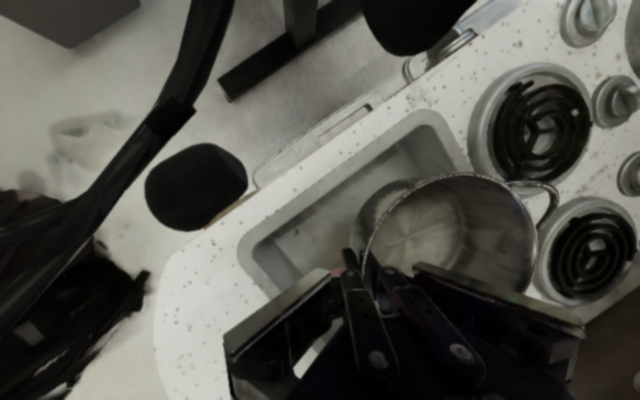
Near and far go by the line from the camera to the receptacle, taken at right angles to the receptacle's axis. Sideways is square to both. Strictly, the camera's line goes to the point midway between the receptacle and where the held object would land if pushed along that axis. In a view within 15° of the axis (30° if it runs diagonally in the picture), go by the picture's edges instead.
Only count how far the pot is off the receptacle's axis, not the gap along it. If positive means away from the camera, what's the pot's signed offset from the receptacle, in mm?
+5 mm

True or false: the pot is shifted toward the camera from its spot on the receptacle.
False

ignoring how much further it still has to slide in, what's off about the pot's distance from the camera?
it's too far

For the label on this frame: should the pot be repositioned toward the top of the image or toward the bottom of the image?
Bottom

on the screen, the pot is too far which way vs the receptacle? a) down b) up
b
